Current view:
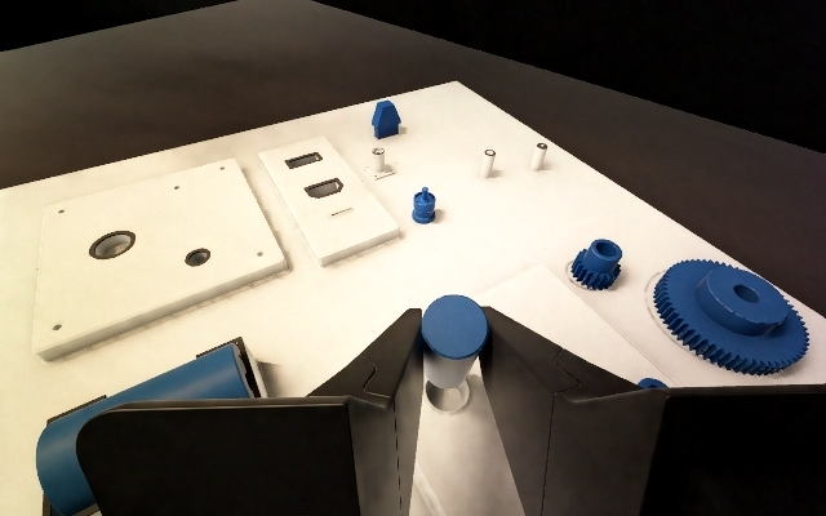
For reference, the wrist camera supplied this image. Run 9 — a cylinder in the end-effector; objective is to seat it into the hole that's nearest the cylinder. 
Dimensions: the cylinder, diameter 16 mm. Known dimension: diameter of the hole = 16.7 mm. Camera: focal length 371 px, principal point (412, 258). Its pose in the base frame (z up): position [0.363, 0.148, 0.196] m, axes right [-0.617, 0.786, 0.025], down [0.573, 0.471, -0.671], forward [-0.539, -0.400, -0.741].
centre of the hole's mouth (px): (447, 389)
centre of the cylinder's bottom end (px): (445, 365)
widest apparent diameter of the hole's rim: 44 px
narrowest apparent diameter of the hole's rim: 40 px
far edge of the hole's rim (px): (451, 370)
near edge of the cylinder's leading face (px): (440, 388)
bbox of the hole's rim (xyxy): [426, 369, 468, 411]
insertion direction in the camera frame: [-0.02, 0.67, 0.74]
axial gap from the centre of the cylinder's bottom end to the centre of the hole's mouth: 19.3 mm
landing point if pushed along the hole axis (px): (441, 387)
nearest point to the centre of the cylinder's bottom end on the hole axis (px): (452, 367)
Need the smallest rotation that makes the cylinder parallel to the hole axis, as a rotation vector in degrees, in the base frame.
[7, -14, 0]
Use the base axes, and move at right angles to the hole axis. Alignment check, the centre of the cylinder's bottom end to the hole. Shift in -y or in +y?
+y
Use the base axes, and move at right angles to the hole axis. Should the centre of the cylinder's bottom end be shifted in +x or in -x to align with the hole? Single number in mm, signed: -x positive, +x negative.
0.8
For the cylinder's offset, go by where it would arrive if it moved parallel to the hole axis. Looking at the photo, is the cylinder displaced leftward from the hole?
Yes
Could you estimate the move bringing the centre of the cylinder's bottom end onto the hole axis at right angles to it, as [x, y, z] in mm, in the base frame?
[-0.8, 2.2, 0.0]
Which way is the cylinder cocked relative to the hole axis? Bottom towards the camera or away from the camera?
away
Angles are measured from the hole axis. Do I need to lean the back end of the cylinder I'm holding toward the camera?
No.
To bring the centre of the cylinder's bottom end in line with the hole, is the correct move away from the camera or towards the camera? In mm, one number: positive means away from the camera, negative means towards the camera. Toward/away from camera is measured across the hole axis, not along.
-0.1
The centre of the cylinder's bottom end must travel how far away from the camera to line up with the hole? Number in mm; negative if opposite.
-0.1
